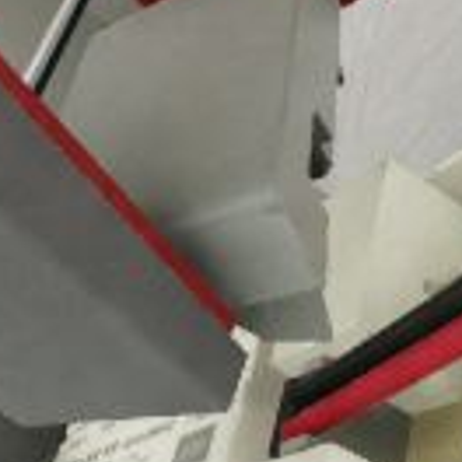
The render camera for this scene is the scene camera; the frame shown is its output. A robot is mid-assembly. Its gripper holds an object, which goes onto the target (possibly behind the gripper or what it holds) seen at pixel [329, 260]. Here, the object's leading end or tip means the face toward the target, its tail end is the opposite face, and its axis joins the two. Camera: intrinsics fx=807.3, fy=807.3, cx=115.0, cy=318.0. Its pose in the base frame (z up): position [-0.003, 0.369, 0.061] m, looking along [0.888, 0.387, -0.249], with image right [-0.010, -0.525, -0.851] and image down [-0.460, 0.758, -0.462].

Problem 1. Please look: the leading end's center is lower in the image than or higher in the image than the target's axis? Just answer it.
lower
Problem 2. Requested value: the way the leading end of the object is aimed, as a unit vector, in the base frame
[0.22, 0.40, -0.89]
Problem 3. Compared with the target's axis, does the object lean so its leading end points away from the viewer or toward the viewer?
away
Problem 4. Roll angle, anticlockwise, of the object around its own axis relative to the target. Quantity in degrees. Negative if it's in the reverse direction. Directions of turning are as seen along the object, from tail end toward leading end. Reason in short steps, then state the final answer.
Across its leading end, its midline runs from (145, 256) to (343, 194)
Matched to the target, that would run from (151, 241) to (341, 210)
So it's rolled about 11° anticlockwise
=> 11
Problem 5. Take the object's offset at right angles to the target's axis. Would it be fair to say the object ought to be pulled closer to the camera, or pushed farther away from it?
pulled
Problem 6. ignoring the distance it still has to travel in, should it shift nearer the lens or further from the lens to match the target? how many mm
nearer the lens, 2.8 mm
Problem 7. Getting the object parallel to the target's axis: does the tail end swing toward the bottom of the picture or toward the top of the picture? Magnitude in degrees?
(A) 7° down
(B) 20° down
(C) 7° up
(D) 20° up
B
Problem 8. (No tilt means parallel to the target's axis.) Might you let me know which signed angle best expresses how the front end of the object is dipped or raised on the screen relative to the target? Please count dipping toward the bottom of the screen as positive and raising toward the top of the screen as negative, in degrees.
+20°
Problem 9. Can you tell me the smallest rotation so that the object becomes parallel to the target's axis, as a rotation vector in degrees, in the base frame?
[-24, 13, 0]
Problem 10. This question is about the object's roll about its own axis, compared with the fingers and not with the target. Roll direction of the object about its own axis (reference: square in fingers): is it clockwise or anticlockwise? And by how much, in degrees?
12° anticlockwise
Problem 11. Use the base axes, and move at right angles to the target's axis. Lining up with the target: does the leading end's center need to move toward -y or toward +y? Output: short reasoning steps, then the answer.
Move toward the bottom of the picture ≈ -1.9 mm, along [-0.22, 0.98, 0.00]
Move away from the viewer ≈ -2.8 mm, along [0.98, 0.22, 0.00]
y: -1.9 × 0.98 + -2.8 × 0.22 = -2.5 mm
=> -y
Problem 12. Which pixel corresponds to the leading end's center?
(237, 227)
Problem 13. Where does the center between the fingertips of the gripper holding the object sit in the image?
(207, 159)
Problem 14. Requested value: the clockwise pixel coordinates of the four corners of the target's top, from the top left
(308, 210), (391, 152), (355, 325), (267, 366)
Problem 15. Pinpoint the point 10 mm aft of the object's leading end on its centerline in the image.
(187, 154)
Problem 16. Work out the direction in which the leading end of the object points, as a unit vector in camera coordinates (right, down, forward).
[0.55, 0.61, 0.57]
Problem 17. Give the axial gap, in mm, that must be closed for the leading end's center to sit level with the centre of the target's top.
8.8 mm
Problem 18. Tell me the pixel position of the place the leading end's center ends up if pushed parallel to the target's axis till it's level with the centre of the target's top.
(308, 270)
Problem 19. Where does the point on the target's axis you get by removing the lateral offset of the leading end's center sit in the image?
(256, 215)
